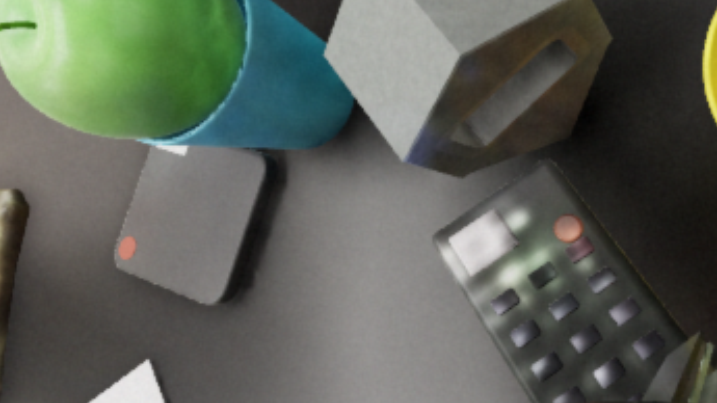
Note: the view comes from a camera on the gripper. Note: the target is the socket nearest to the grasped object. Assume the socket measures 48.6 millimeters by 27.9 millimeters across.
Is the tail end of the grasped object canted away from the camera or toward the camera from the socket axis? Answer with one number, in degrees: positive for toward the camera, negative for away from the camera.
6

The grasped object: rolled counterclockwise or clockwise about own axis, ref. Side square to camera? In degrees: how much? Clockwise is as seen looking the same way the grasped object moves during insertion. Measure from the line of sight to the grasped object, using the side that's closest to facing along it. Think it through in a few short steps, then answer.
Across its leading end, its midline runs from (439, 243) to (553, 164)
Square to the camera, that would run from (439, 243) to (553, 165)
So it's rolled about 1° counterclockwise
Answer: 1 degree counterclockwise

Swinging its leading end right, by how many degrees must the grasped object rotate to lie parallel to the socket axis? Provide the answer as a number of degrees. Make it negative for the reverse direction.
-3

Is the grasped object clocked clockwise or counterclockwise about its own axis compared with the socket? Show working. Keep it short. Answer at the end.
Across its leading end, its midline runs from (439, 243) to (553, 164)
Matched to the socket, that would run from (446, 246) to (548, 159)
So it's rolled about 14° clockwise
Answer: clockwise

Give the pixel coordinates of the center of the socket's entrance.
(515, 97)

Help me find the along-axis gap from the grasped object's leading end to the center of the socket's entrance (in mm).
25.3

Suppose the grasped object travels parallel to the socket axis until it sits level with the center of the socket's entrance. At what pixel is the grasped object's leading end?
(451, 146)

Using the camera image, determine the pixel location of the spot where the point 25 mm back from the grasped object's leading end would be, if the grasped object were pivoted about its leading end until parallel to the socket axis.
(544, 265)
